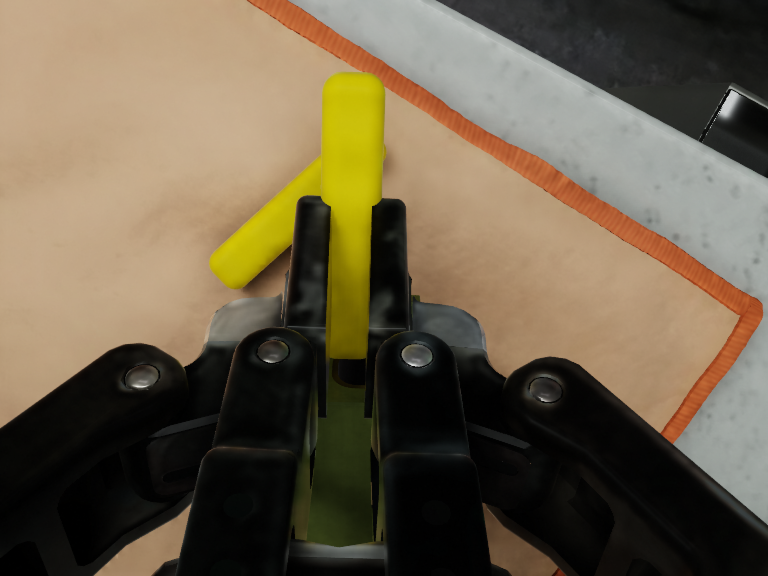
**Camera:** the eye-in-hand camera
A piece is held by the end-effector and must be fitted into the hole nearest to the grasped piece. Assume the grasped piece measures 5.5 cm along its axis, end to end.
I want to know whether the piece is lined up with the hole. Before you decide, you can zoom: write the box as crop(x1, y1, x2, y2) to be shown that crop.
crop(220, 100, 520, 400)
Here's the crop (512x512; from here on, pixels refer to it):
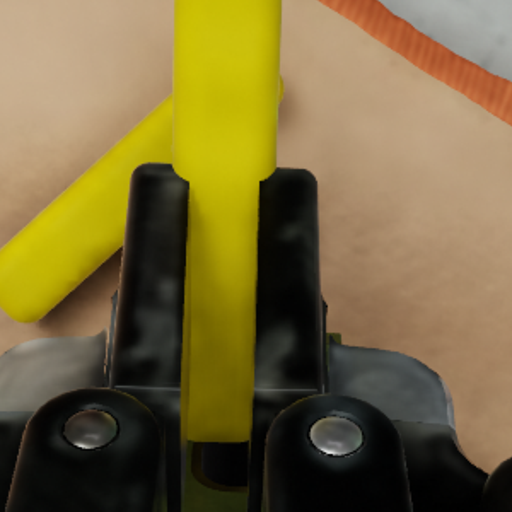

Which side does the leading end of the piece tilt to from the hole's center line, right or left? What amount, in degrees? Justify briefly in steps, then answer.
Leading end at [217, 435]
30 mm back along its center line: [223, 185]
If it were straight, that would be at [222, 201]
The difference has a component of 0.3 px left
At about 9.18 px/mm, that's 0.3 / 9.18 = 0.0 mm
Its back end leans asin(0.0 / 30) = 0° that way
So: 0°

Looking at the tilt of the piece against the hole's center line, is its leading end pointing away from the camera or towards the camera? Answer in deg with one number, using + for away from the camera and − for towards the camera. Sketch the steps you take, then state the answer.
Leading end at [217, 435]
30 mm back along its center line: [223, 185]
If it were straight, that would be at [222, 201]
The difference has a component of 20.2 px away from the camera
At about 3.78 px/mm, that's 20.2 / 3.78 = 5.3 mm
Its back end leans asin(5.3 / 30) = 10° that way, so its leading end points towards the camera
So: -10

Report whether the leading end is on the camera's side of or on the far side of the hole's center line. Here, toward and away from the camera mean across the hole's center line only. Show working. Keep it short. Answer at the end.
Leading end at [217, 435], hole at [254, 459]
Gap along the axis ≈ 0.4 mm
Pushed straight in, it lands at [217, 438]
Its miss has a component of 19.9 px away from the camera
Scale that way ≈ 4.83 px/mm
Offset = 19.9 / 4.83 = 4.1 mm
So: far side

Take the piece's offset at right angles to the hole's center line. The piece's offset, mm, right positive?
-4.3 mm

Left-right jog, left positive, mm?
-4.3 mm

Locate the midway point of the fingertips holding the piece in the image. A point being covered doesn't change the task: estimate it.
[222, 237]

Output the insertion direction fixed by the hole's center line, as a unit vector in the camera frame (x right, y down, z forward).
[-0.04, 0.87, 0.48]

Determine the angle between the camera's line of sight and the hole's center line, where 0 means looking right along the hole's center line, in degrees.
56

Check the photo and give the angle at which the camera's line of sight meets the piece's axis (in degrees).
67

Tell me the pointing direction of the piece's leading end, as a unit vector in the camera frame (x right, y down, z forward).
[-0.04, 0.95, 0.32]
